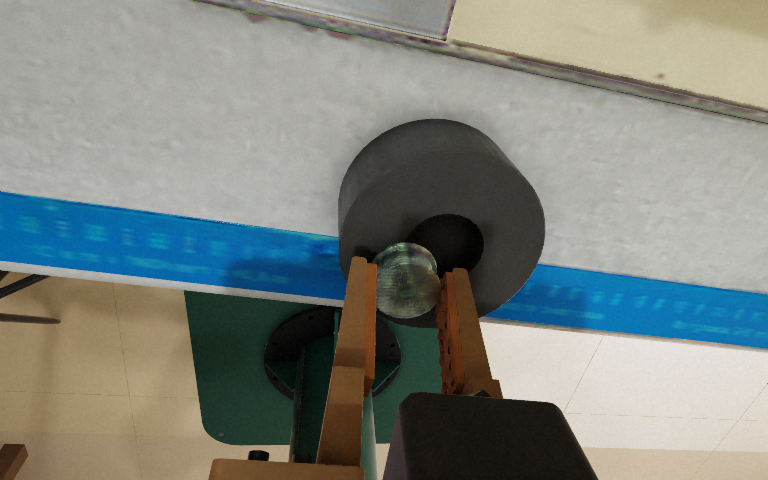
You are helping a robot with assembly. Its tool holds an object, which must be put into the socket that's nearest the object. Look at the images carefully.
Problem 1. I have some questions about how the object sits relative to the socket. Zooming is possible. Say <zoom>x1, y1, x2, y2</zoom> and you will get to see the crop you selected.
<zoom>240, 120, 530, 410</zoom>
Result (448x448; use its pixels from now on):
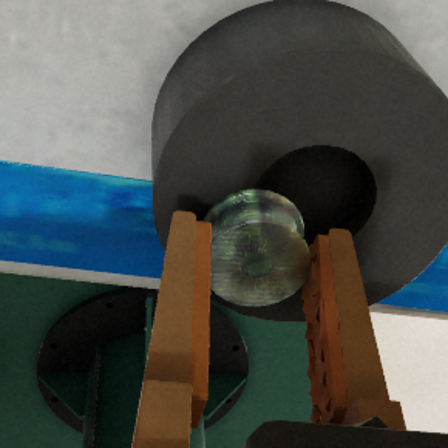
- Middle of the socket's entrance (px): (314, 201)
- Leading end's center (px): (252, 231)
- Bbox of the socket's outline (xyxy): [251, 144, 376, 252]
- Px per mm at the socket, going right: 5.1
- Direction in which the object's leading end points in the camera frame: [-0.04, -0.54, 0.84]
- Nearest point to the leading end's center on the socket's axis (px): (315, 205)
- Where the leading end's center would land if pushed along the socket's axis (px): (251, 227)
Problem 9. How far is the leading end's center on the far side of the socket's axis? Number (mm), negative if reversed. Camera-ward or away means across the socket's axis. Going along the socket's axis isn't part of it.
1.9
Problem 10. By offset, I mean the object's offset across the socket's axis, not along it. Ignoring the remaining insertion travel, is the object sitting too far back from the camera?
Yes.
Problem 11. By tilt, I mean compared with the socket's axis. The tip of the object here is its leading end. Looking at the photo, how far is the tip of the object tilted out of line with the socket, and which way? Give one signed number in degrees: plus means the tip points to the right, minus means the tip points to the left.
3°
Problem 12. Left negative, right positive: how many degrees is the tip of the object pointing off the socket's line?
3°
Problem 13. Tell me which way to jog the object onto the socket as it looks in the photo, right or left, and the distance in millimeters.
Right, 13.5 millimeters
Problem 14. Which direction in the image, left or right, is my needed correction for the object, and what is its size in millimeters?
Right, 13.5 mm
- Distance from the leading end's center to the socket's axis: 13.6 mm
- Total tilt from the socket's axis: 4°
